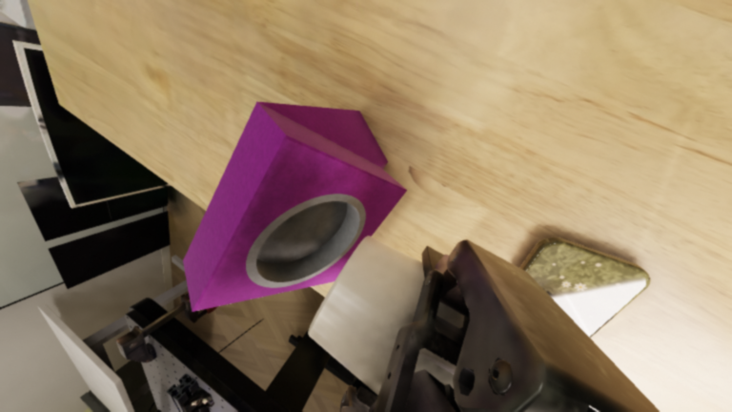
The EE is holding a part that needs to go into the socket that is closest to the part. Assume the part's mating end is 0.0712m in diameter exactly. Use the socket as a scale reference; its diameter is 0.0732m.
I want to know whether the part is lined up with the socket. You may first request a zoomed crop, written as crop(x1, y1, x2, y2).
crop(180, 162, 430, 412)
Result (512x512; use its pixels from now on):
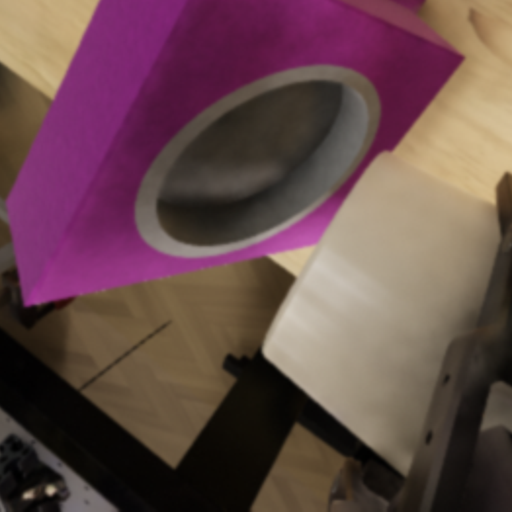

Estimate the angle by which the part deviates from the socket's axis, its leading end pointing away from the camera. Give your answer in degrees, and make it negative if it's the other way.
-16.6

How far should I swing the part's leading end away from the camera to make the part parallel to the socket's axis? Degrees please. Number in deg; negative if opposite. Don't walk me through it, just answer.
16.6

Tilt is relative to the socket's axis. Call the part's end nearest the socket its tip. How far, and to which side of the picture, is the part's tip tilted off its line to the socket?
23.2° to the left

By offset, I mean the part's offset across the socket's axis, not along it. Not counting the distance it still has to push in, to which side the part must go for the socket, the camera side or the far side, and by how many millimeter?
To the camera side, 10.8 mm.

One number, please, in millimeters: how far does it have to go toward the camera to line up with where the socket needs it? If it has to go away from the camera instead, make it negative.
+10.8 mm
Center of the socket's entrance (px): (276, 169)
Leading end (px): (328, 242)
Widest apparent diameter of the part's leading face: 238 px
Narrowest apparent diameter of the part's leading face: 16 px
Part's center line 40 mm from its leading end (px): (439, 315)
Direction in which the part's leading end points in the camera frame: [-0.86, -0.50, 0.14]
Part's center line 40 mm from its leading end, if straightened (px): (406, 362)
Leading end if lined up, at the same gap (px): (318, 233)
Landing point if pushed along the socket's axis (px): (288, 181)
